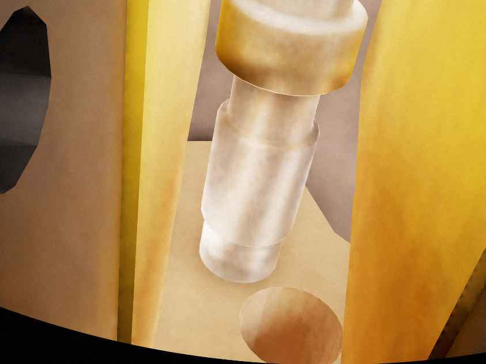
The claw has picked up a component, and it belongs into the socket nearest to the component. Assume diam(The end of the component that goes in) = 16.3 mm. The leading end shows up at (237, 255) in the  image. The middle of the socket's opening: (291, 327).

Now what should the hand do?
Shift the component 12.5 mm to the right and 5.0 mm toward the viewer. Then guide it straight in.
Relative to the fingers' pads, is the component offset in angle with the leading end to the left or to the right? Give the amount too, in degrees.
2° left
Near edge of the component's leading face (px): (228, 283)
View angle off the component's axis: 45°
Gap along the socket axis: 8.1 mm
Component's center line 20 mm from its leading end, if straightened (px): (258, 166)
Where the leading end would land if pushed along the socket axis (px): (230, 287)
